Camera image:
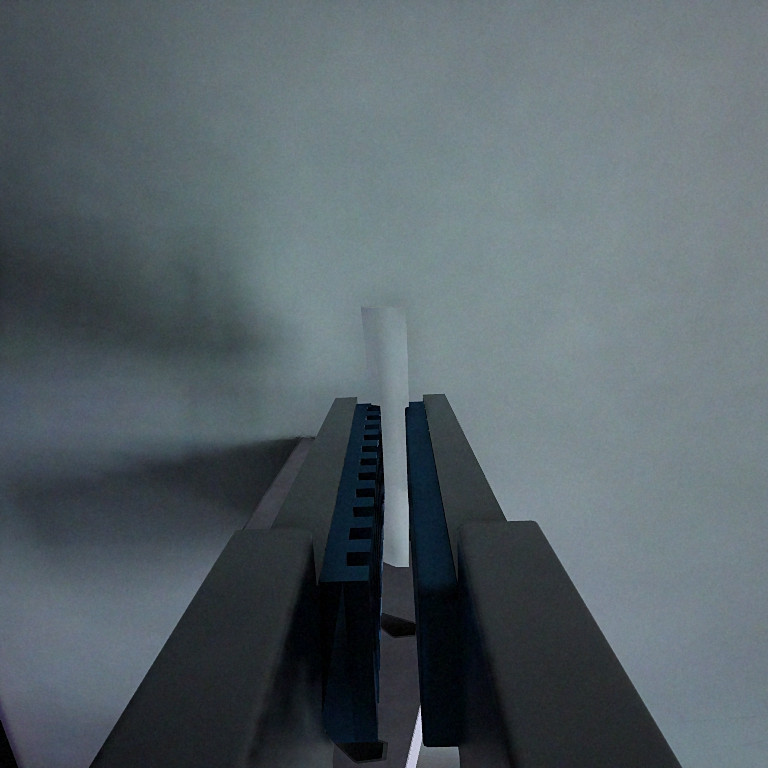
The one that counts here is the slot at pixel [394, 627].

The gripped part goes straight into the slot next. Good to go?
No. Swing the gripped part's back end 4.8° right and 10.3° closer to the camera, pivoting on its leading end. Shift the gripped part 8 mm closer to the camera. Then guide it straight in.
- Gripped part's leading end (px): [395, 564]
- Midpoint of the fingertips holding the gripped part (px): [392, 446]
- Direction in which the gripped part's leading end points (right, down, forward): [0.05, 0.90, 0.43]
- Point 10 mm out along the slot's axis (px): [396, 594]
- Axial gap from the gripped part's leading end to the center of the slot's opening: 8 mm
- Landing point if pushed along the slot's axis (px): [394, 589]
